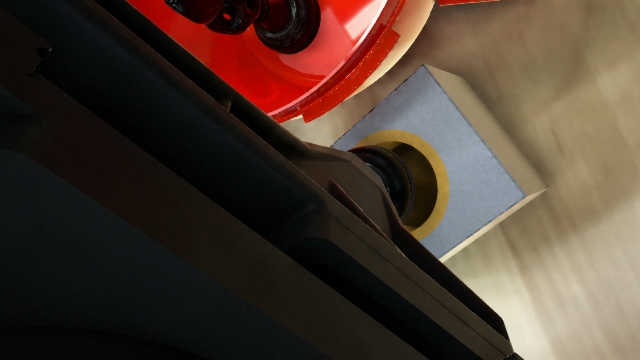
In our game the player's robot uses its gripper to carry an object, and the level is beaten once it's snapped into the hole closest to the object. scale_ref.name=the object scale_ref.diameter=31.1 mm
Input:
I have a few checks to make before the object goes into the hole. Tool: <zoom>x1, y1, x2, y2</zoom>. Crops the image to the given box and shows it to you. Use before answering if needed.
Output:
<zoom>260, 20, 500, 260</zoom>
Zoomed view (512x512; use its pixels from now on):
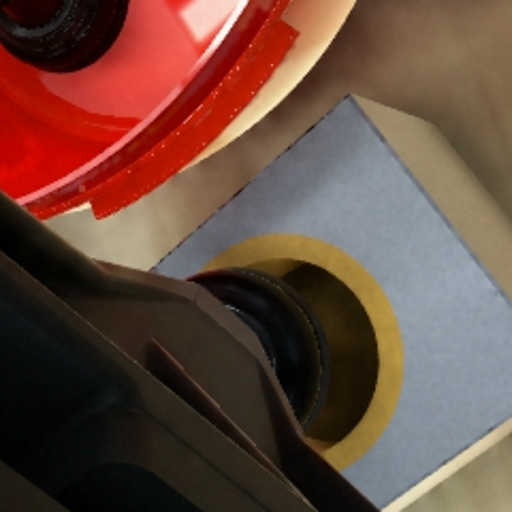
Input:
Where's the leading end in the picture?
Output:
(236, 365)
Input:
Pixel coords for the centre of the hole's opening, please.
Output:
(281, 359)
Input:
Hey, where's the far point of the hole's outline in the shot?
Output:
(190, 373)
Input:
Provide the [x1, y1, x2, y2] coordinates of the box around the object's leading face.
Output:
[146, 267, 331, 462]
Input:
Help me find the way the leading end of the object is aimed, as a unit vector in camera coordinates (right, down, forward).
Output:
[0.39, -0.05, 0.92]
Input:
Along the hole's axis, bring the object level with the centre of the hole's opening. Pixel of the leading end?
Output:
(241, 364)
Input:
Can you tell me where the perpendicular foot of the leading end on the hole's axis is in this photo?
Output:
(276, 360)
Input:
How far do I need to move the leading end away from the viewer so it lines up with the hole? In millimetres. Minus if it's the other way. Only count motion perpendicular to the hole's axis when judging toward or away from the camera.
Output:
-6.8
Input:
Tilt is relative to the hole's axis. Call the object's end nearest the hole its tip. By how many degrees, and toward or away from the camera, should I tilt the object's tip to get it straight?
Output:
4.4 degrees, toward the camera.
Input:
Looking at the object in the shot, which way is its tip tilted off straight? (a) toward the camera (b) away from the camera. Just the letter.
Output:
b
